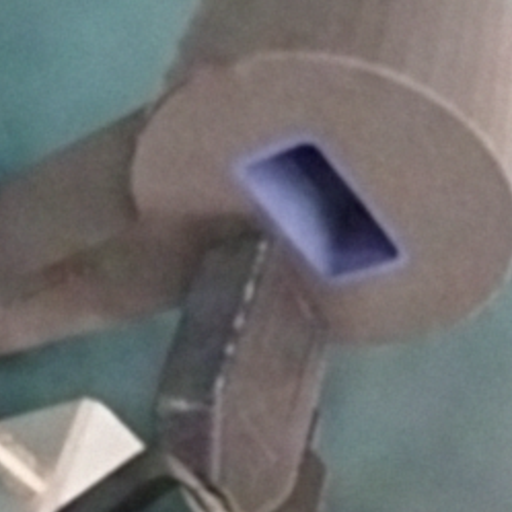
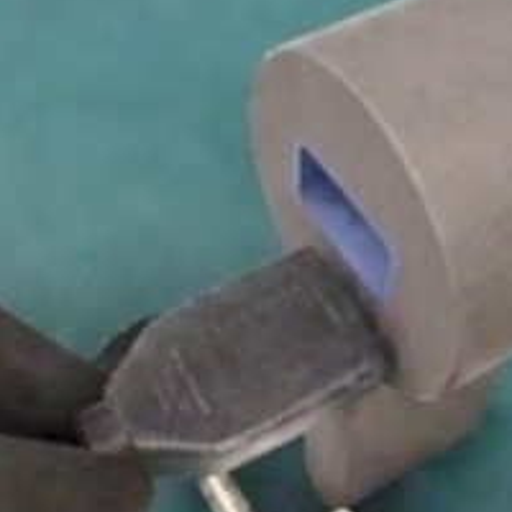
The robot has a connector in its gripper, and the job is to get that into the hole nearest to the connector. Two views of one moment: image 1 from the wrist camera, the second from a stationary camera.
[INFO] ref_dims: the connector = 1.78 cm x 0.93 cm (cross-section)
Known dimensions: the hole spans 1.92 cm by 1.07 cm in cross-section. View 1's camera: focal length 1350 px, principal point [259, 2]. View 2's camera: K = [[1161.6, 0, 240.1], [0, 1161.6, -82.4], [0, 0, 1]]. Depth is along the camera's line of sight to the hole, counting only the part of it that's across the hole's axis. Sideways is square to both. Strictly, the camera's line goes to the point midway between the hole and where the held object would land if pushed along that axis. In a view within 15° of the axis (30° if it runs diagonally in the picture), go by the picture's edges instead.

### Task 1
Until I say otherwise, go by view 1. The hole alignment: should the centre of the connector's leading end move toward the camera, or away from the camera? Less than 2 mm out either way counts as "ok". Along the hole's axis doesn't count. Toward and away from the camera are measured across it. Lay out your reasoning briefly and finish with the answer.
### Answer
View 1: leading end at [271, 283], hole at [320, 213]
View 2: leading end at [347, 313], hole at [341, 221]
Let g be the gap along the axis, d the offset away from view 1's camera, and s the offset to the right in view 1
s ≈ -3.3 mm
In view 1 it looks 9.2 mm out along the axis: 0.72 g + 0.7 d + 0.01 s = 9.2
In view 2 it looks 10.1 mm across the axis (down is positive): 0.98 d + 0.21 s = 10.1
Solving: g = 2.1 mm, d = 11.0 mm
Final answer: toward

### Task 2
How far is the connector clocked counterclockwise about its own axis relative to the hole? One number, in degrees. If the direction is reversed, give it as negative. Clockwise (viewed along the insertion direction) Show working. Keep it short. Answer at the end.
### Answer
Across its leading end, its midline runs from [236, 289] to [306, 277]
Matched to the hole, that would run from [239, 293] to [303, 273]
So it's rolled about 9° clockwise
Final answer: -9

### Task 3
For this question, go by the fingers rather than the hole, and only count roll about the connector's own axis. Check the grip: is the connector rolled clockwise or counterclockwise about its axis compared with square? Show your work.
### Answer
Across its leading end, its midline runs from [236, 289] to [306, 277]
Square in the fingers, that would run from [242, 296] to [301, 270]
So it's rolled about 16° clockwise
Final answer: clockwise

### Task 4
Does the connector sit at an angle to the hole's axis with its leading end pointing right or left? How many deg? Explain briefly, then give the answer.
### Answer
Leading end at [271, 283]
20 mm back along its center line: [227, 425]
If it were straight, that would be at [230, 426]
The difference has a component of 3.3 px left
At about 9.63 px/mm, that's 3.3 / 9.63 = 0.3 mm
Its rear end leans asin(0.3 / 20) = 1° that way, so its leading end points right
Final answer: right, 1°

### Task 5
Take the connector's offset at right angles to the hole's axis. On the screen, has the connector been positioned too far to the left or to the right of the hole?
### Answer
It has been positioned too far to the left.

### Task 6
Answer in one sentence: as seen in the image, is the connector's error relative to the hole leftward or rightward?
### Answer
Its error is leftward.
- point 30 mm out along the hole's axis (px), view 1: [263, 436]
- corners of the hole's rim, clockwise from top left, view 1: [233, 169], [312, 139], [405, 256], [327, 281]
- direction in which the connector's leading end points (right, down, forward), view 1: [0.23, -0.57, 0.78]
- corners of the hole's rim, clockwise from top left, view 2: [300, 140], [391, 248], [384, 307], [297, 197]
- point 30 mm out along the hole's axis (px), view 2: [116, 330]
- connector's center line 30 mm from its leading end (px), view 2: [124, 430]
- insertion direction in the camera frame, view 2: [0.86, -0.29, 0.41]
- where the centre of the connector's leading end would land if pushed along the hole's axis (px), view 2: [361, 306]
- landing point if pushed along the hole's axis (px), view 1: [275, 269]

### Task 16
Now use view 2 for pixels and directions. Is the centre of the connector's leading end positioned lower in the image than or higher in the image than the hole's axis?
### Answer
lower

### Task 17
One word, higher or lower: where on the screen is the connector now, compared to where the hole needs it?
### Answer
lower
